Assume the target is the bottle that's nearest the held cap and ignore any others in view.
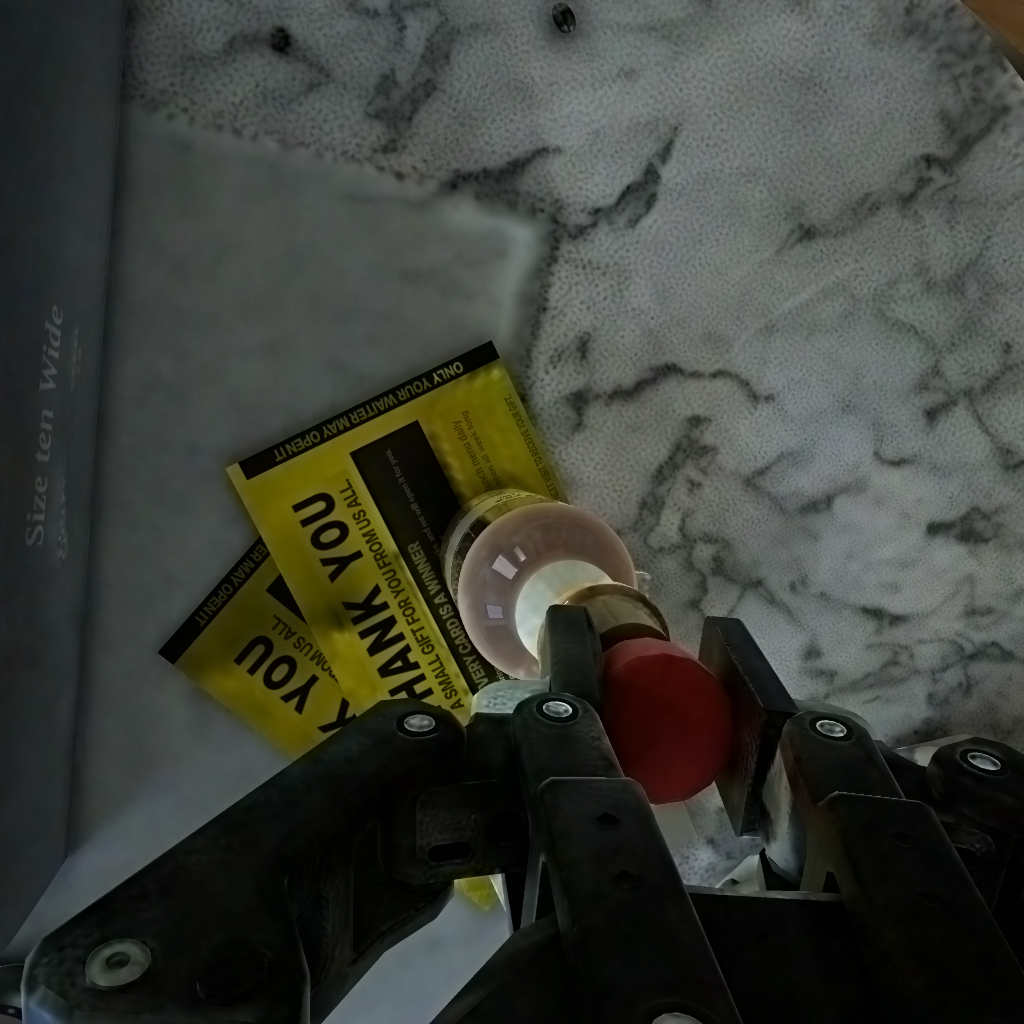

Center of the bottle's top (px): [630, 673]
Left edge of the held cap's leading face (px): [575, 706]
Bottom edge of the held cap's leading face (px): [643, 772]
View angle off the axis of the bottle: 21 degrees
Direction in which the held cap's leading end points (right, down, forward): [-0.03, -0.06, 1.00]
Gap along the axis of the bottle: 5.1 mm
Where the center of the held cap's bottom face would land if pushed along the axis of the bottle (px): [636, 697]
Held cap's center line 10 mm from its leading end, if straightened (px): [661, 722]
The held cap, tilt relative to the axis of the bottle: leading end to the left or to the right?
Right
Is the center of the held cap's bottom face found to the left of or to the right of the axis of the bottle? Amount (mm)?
Right, 1.1 mm
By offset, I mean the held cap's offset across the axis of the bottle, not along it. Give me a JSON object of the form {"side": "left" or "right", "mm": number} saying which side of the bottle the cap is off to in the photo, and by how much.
{"side": "right", "mm": 1.1}
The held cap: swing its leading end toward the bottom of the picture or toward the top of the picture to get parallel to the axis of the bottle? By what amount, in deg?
Up, 1 degree
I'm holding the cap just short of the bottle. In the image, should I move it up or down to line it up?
up
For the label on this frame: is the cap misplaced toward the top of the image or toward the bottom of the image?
Bottom
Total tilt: 6 degrees
